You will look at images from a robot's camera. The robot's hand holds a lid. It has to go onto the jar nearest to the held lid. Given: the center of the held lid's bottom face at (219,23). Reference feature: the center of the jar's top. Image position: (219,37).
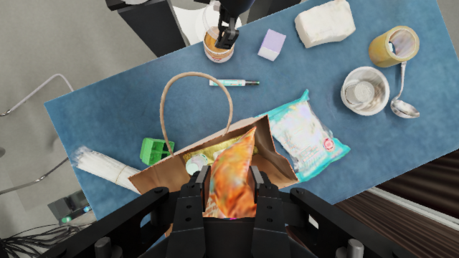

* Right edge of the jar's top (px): (235,37)
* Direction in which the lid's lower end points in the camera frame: [-0.49, -0.01, 0.87]
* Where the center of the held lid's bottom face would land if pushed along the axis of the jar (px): (219,28)
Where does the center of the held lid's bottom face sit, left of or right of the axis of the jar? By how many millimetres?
Hard to tell from this view: probably between 9 mm left and 2 mm right. I'd look again from closer, or from another side.
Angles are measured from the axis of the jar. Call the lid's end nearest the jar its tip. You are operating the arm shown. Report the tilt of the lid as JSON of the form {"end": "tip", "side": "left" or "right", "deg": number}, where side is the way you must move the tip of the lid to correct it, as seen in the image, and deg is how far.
{"end": "tip", "side": "right", "deg": 26.6}
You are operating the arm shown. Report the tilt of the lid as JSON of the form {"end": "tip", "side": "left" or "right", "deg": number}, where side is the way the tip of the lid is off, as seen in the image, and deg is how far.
{"end": "tip", "side": "left", "deg": 26.6}
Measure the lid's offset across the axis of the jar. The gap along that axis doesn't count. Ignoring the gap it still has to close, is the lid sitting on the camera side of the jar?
No
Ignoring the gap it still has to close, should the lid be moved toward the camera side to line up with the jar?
Yes
